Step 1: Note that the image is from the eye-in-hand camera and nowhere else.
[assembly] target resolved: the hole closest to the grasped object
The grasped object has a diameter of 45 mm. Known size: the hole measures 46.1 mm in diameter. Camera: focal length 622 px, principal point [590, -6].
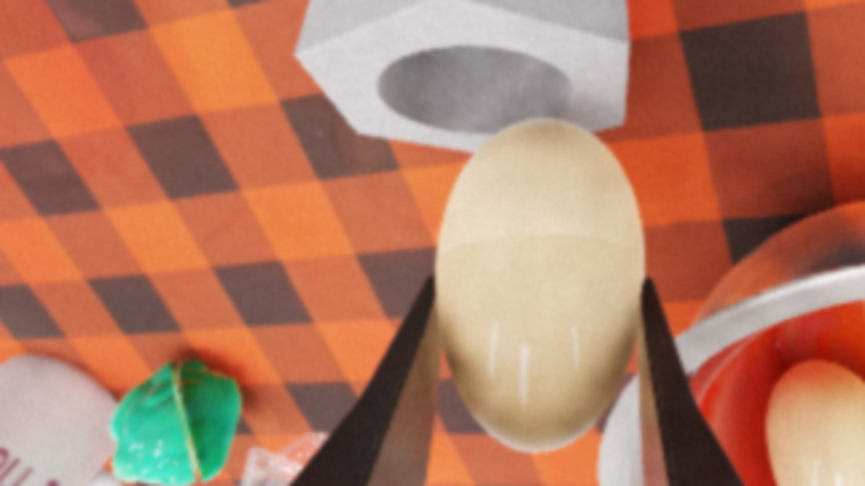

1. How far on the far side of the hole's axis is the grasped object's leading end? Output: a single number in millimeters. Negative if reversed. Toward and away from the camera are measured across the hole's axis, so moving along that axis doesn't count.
7.8
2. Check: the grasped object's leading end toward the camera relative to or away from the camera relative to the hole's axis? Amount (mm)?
away, 7.8 mm
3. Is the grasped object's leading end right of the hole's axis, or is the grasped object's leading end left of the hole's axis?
right
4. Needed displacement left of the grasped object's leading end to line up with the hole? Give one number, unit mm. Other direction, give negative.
16.3
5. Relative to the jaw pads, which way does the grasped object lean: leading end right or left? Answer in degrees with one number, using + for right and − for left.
-2
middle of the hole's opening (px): [477, 95]
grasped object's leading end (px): [544, 125]
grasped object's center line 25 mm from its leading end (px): [542, 230]
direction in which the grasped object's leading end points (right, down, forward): [-0.03, -0.82, 0.57]
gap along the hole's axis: 3.8 mm
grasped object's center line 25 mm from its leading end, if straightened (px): [542, 229]
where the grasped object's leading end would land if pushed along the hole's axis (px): [544, 111]
